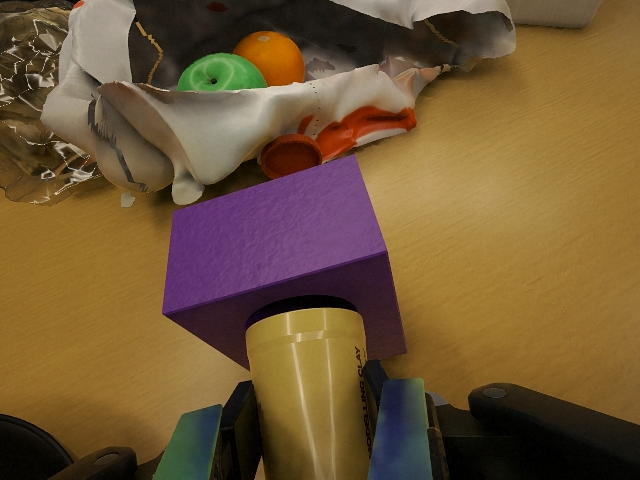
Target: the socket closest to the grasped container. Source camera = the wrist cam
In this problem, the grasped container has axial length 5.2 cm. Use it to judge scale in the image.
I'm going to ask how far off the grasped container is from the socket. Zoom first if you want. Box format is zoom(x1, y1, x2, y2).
zoom(120, 130, 470, 480)
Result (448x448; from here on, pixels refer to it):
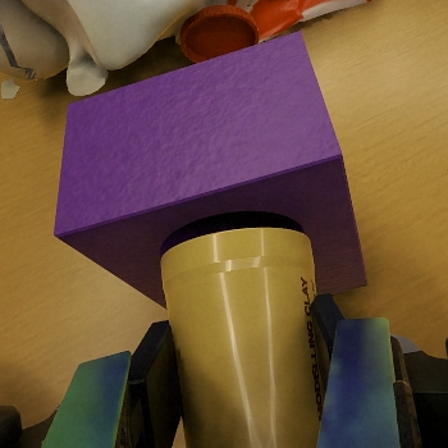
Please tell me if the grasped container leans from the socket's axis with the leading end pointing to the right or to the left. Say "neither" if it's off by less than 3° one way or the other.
neither
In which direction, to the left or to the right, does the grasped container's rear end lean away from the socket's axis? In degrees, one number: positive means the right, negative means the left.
-1
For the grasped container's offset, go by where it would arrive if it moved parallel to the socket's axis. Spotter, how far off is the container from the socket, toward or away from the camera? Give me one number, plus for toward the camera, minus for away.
+11 mm
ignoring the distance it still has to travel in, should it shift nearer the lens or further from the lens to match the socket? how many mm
further from the lens, 11 mm
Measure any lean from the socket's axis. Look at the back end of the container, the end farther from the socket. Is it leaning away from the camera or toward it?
Away
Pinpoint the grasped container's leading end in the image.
[236, 253]
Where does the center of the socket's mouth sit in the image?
[234, 248]
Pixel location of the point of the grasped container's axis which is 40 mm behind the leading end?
[256, 402]
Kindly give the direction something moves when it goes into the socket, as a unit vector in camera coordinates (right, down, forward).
[-0.16, -0.78, 0.60]
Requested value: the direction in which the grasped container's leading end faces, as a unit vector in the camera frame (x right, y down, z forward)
[-0.15, -0.86, 0.48]
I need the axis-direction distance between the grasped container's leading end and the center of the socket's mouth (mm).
7 mm
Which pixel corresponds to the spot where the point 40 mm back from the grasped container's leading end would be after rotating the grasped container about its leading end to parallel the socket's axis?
[258, 400]
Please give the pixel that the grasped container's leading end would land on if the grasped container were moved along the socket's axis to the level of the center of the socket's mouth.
[233, 233]
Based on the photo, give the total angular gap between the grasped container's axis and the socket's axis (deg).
8°
